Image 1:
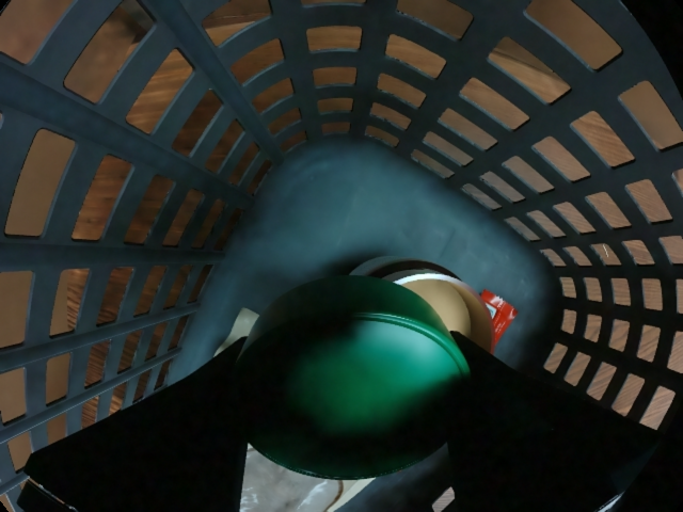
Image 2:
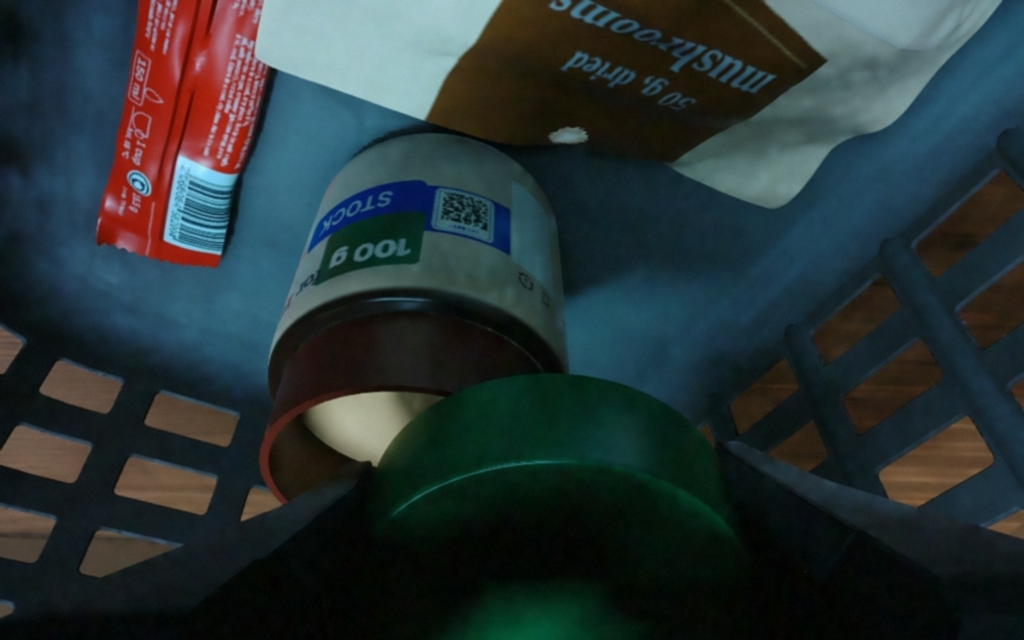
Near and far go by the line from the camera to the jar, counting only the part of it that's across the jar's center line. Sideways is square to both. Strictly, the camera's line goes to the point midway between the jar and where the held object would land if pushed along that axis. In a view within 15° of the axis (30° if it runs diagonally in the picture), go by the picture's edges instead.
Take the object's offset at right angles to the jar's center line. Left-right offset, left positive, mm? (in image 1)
26.1 mm

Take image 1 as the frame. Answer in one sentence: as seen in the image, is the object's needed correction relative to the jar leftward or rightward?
Its needed correction is rightward.

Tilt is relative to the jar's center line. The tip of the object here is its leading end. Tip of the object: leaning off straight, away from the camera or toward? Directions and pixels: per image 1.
Toward

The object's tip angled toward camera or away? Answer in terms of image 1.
toward

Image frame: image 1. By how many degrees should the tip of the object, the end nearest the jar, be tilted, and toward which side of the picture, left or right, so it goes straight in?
5° to the left

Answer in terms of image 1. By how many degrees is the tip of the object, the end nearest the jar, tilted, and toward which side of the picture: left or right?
5° to the right

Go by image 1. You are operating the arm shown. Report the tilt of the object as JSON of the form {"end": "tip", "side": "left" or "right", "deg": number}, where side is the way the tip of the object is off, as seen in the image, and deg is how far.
{"end": "tip", "side": "right", "deg": 5}
